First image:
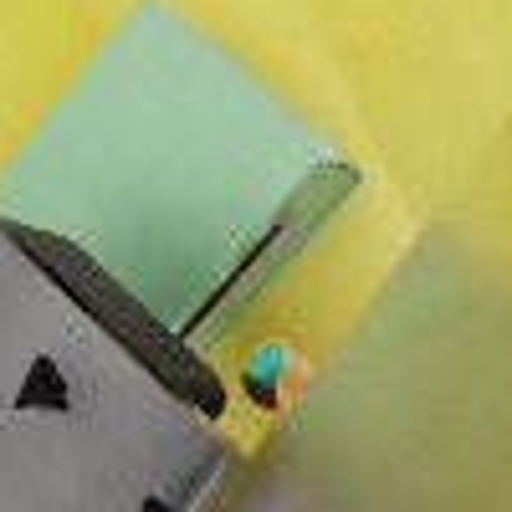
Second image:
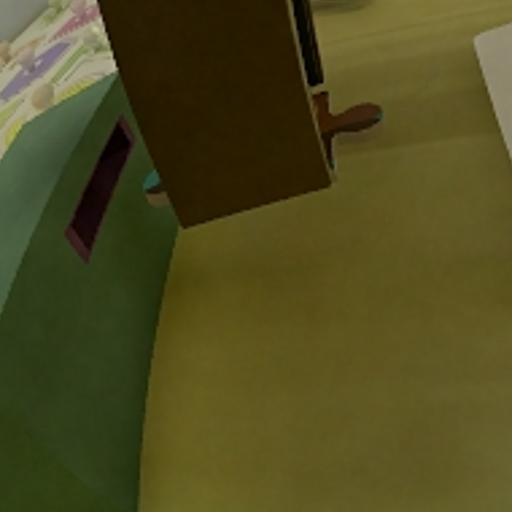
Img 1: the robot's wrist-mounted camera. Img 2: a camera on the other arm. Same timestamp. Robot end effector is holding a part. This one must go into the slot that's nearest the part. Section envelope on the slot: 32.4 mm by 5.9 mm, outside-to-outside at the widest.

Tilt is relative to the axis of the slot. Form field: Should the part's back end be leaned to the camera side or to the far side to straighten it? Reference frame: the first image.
The back end should be leaned 7.4° to the camera side.
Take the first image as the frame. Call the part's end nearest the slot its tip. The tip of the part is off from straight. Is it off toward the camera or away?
toward
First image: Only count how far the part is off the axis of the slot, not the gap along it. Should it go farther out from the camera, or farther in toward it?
Farther in toward the camera, 5 mm.
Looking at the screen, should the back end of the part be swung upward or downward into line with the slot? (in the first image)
downward
